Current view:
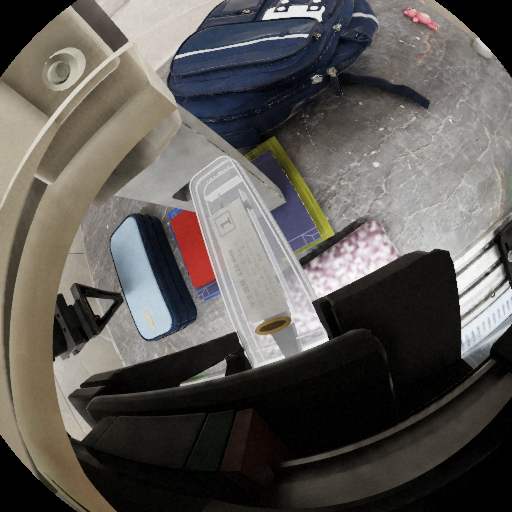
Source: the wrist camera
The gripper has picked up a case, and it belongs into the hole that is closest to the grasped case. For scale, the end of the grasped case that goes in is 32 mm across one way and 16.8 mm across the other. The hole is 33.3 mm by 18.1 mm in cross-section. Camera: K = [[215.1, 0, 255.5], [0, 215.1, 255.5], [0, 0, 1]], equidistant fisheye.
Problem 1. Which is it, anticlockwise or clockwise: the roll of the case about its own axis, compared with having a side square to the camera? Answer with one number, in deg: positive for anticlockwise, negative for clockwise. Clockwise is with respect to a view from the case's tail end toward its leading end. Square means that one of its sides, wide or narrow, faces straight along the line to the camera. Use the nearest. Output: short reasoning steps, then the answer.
Across its leading end, its midline runs from (196, 181) to (230, 156)
Square to the camera, that would run from (192, 178) to (233, 161)
So it's rolled about 22° anticlockwise
So: 22

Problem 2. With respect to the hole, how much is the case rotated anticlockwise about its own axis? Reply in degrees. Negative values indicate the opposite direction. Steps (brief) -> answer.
Across its leading end, its midline runs from (196, 181) to (230, 156)
Matched to the hole, that would run from (196, 181) to (230, 156)
So it's rolled about 0°
So: 0

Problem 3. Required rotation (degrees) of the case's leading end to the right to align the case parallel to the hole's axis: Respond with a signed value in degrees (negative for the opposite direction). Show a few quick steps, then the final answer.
Leading end at (212, 169)
50 mm back along its center line: (244, 244)
If it were straight, that would be at (246, 245)
The difference has a component of 2.0 px to the left
At about 1.96 px/mm, that's 2.0 / 1.96 = 1.0 mm
Its tail end leans asin(1.0 / 50) = 1° that way, so its leading end points to the right
So: -1

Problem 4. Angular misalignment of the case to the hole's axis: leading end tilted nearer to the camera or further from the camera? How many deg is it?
further, 3 degrees

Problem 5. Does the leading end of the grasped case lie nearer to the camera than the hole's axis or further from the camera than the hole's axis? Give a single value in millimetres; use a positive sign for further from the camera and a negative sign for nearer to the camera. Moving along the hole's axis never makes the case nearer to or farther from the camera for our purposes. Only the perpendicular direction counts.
-12.5

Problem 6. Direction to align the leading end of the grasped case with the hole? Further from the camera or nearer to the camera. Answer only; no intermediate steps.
further

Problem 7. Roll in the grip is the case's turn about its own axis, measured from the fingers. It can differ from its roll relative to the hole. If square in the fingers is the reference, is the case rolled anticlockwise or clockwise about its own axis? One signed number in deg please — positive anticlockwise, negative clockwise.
10

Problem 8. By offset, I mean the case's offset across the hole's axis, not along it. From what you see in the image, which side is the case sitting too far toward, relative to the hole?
The right

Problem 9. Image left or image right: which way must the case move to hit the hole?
Image left
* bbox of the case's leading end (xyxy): [188, 151, 236, 185]
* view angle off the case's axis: 54 degrees
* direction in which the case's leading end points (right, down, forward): [-0.40, -0.90, 0.18]
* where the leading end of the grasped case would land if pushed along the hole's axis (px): (211, 167)
